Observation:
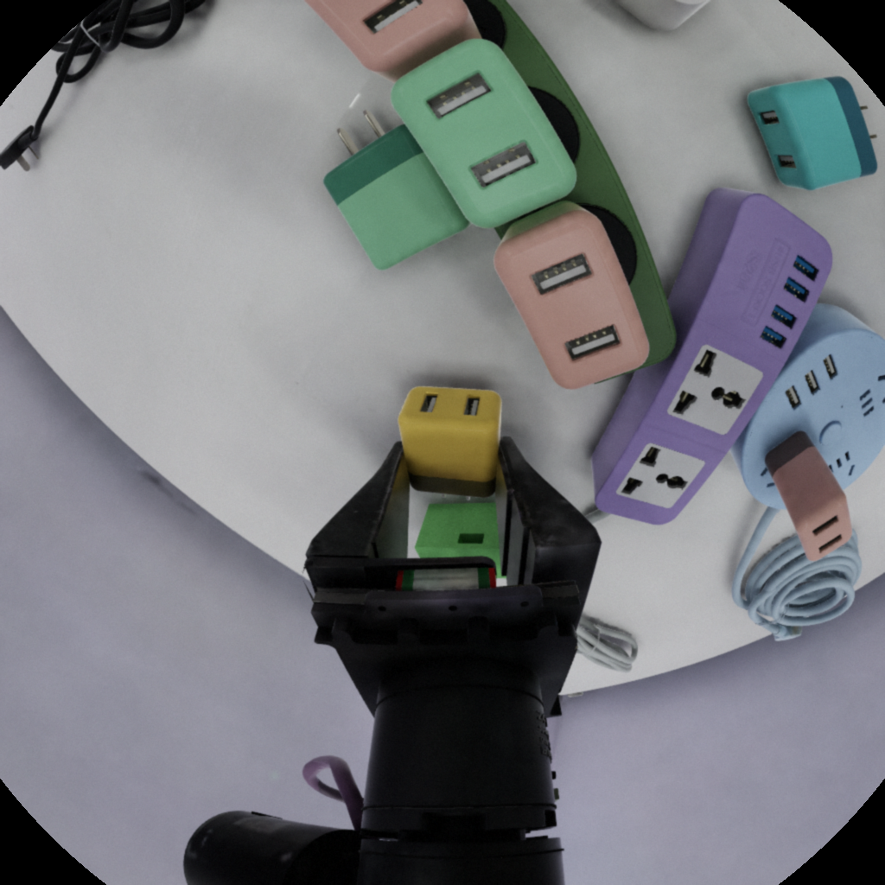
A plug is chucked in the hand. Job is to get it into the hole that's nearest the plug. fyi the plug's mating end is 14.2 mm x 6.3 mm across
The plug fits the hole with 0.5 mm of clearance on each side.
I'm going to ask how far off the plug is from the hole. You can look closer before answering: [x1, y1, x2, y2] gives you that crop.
[380, 430, 540, 590]
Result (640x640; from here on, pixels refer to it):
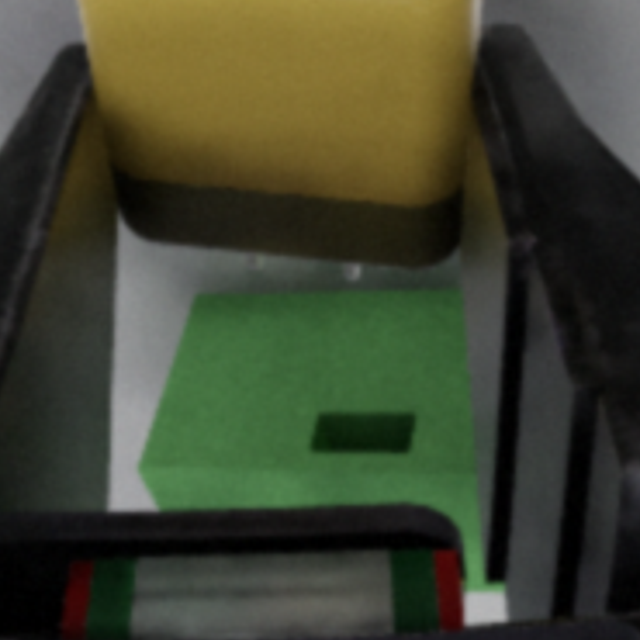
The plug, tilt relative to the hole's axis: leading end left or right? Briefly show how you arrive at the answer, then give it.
Leading end at [305, 264]
30 mm back along its center line: [295, 105]
If it were straight, that would be at [246, 90]
The difference has a component of 40.9 px right
At about 8.48 px/mm, that's 40.9 / 8.48 = 4.8 mm
Its tail end leans asin(4.8 / 30) = 9° that way, so its leading end points left
Answer: left
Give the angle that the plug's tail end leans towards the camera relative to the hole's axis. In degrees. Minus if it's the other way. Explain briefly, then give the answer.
Leading end at [305, 264]
30 mm back along its center line: [295, 105]
If it were straight, that would be at [246, 90]
The difference has a component of 24.6 px closer to the camera
At about 5.1 px/mm, that's 24.6 / 5.1 = 4.8 mm
Its tail end leans asin(4.8 / 30) = 9° that way, so its leading end points farther from the camera
Answer: 9
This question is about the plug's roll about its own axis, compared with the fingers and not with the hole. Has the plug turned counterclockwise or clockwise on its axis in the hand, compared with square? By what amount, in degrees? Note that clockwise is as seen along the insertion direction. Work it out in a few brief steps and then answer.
Across its leading end, its midline runs from [252, 258] to [359, 270]
Square in the fingers, that would run from [251, 266] to [359, 262]
So it's rolled about 11° clockwise
Answer: 11 deg clockwise
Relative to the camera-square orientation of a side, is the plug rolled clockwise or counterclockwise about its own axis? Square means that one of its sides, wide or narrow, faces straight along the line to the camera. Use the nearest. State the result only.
clockwise
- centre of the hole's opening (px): [363, 432]
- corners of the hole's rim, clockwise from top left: [318, 413], [417, 413], [409, 452], [308, 451]
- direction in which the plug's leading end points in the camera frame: [0.07, 0.72, 0.69]
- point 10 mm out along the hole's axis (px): [348, 390]
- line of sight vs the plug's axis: 38 deg
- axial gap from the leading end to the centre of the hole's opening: 35.9 mm
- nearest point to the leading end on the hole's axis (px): [305, 266]
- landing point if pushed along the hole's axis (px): [362, 431]
